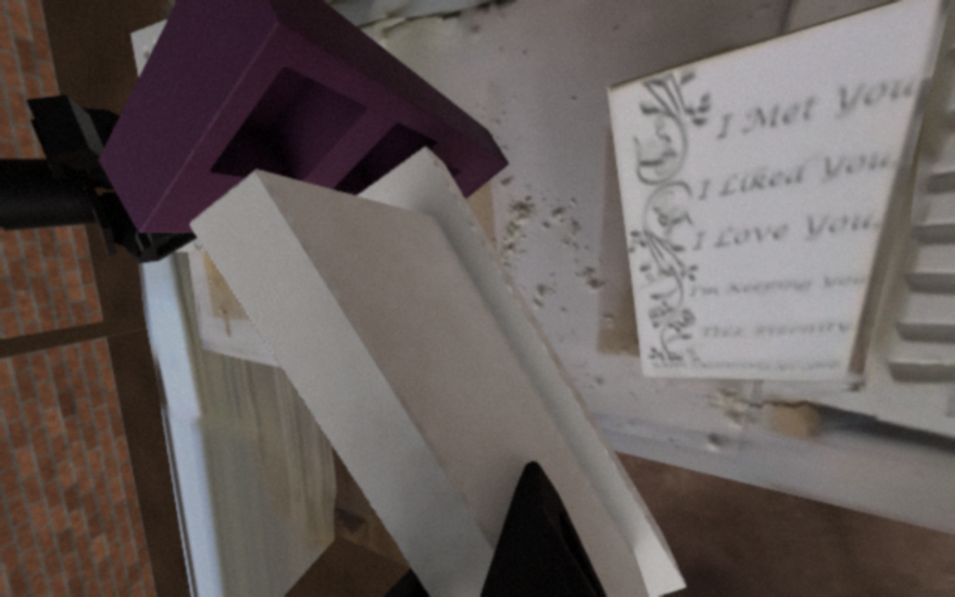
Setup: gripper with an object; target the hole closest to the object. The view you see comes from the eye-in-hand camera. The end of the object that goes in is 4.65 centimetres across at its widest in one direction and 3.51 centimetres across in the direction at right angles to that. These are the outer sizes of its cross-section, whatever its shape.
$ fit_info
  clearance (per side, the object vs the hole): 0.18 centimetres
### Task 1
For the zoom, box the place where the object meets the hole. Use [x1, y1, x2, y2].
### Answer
[230, 20, 700, 490]
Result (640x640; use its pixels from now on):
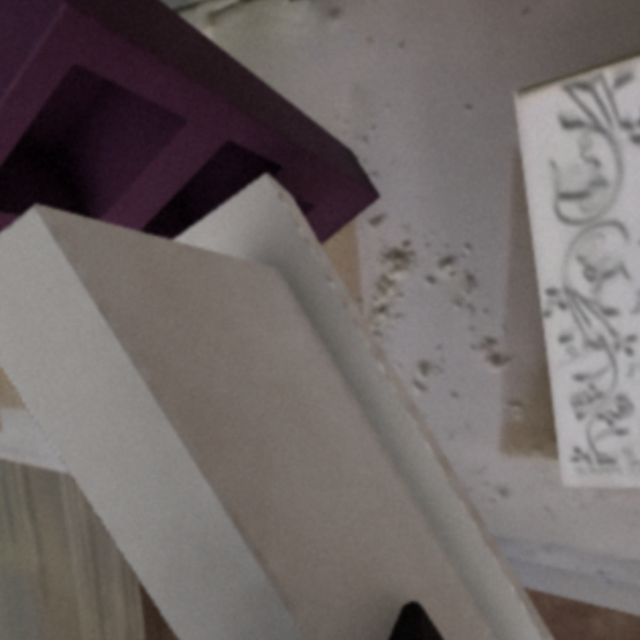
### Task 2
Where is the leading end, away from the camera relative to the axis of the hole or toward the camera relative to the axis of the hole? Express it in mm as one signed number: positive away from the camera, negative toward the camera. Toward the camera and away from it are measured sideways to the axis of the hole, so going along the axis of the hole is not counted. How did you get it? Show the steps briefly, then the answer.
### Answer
Leading end at (231, 217), hole at (213, 198)
Gap along the axis ≈ 9.9 mm
Pushed straight in, it lands at (218, 196)
Its miss has a component of 0.7 px away from the camera
Scale that way ≈ 1.3 px/mm
Offset = 0.7 / 1.3 = 0.5 mm
Answer: 0.5
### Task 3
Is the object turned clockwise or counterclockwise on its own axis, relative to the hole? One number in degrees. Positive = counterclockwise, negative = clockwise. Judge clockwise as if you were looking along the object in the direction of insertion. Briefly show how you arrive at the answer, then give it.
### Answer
Across its leading end, its midline runs from (185, 250) to (279, 183)
Matched to the hole, that would run from (191, 250) to (275, 181)
So it's rolled about 12° clockwise
Answer: -12
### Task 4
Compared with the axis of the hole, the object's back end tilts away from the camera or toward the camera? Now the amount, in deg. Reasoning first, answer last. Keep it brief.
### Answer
If it were straight, the object would be seen about 65° from end-on
It's seen about 71° from end-on
Its back end leans 71 - 65 = 6° away from the camera, so its leading end points toward the camera
Answer: Away, 6°
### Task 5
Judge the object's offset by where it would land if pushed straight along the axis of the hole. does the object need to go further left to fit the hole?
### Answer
yes
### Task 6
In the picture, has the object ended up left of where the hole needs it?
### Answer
No
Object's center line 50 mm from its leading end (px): (297, 327)
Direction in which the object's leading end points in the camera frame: [-0.51, -0.86, -0.06]
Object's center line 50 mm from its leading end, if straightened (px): (296, 325)
